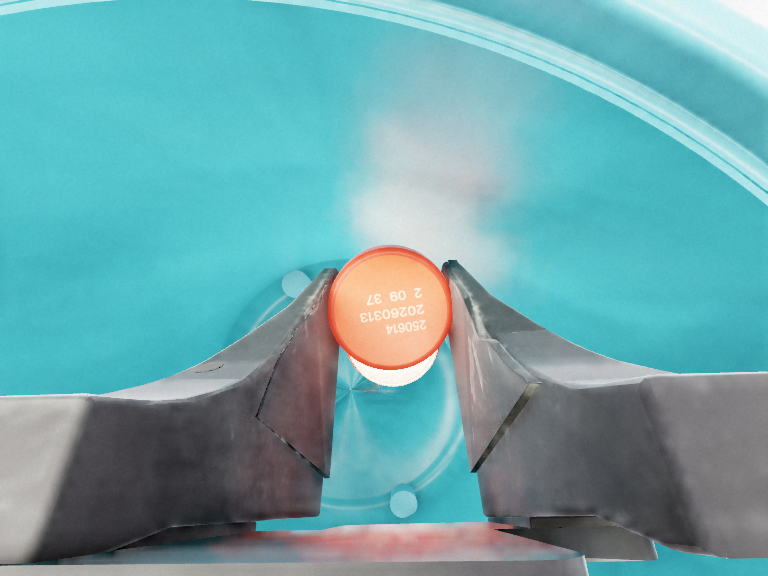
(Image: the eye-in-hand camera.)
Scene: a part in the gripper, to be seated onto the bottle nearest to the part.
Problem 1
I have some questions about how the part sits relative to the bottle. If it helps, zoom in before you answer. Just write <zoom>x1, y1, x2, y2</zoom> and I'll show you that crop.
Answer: <zoom>190, 170, 520, 500</zoom>
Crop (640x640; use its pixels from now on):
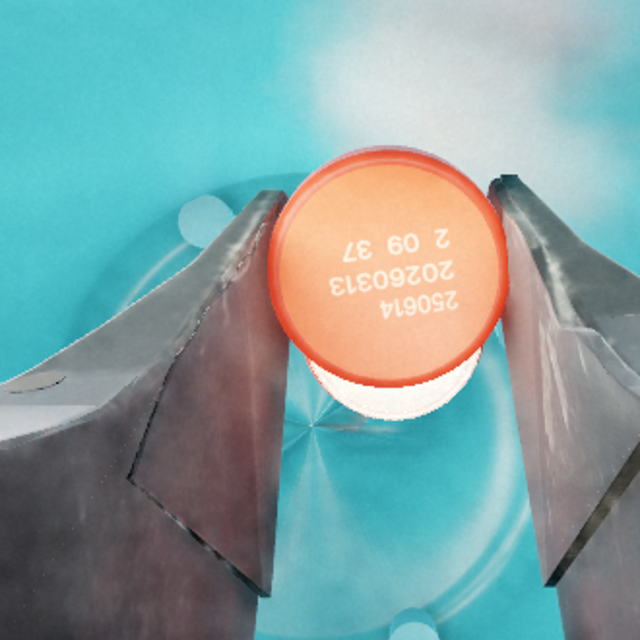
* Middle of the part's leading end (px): (388, 259)
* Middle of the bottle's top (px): (393, 334)
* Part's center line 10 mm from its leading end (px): (389, 272)
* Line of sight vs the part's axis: 12°
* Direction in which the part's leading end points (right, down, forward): [0.00, -0.16, 0.99]
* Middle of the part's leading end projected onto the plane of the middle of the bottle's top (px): (386, 254)
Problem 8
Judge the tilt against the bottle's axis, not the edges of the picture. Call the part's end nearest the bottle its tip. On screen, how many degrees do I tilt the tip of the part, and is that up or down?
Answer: 9°, down
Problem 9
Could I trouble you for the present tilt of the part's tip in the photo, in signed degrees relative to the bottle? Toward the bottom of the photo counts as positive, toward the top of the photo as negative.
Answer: -9°
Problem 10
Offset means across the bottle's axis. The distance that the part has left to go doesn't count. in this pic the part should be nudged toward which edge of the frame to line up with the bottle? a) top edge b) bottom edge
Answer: b
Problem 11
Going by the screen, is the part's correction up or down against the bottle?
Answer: The correction is down on the screen.
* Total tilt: 9°
